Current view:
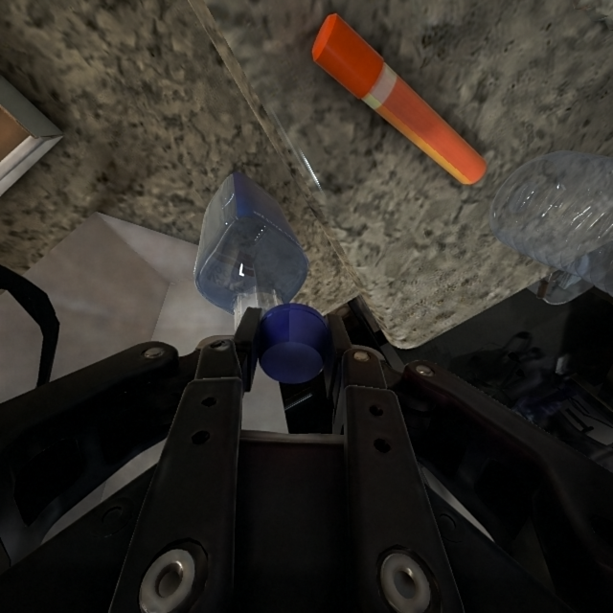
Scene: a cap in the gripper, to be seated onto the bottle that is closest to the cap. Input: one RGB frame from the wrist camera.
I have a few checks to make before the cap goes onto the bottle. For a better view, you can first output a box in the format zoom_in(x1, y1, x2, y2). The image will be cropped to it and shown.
zoom_in(210, 230, 400, 420)
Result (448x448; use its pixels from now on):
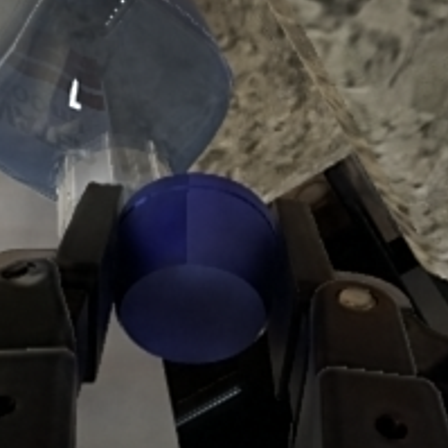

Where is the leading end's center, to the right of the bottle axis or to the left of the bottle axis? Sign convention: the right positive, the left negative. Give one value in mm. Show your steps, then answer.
Leading end at [196, 233], bottle at [122, 228]
Gap along the axis ≈ 9.0 mm
Pushed straight on, it lands at [188, 205]
Its miss has a component of 69.5 px to the right
Scale that way ≈ 4.78 px/mm
Offset = 69.5 / 4.78 = 14.5 mm
Final answer: 14.5

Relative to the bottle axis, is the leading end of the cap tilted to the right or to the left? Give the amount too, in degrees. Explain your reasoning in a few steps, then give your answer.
Leading end at [196, 233]
20 mm back along its center line: [192, 310]
If it were straight, that would be at [217, 311]
The difference has a component of 24.0 px to the left
At about 5.74 px/mm, that's 24.0 / 5.74 = 4.2 mm
Its back end leans asin(4.2 / 20) = 12° that way, so its leading end points to the right
Final answer: 12° right

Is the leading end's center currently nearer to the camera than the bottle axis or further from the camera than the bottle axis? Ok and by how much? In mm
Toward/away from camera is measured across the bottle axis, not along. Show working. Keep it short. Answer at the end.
Leading end at [196, 233], bottle at [122, 228]
Gap along the axis ≈ 9.0 mm
Pushed straight on, it lands at [188, 205]
Its miss has a component of 9.3 px nearer to the camera
Scale that way ≈ 3.56 px/mm
Offset = 9.3 / 3.56 = 2.6 mm
Final answer: 2.6 mm nearer

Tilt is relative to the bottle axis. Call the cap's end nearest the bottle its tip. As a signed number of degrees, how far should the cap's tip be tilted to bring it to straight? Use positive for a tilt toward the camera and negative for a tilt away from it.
+3°

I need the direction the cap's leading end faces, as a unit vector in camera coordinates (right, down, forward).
[-0.01, -0.60, 0.80]

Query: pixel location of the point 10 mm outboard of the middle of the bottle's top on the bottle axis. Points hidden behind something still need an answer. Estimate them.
[127, 262]

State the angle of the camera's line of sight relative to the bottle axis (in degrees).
42
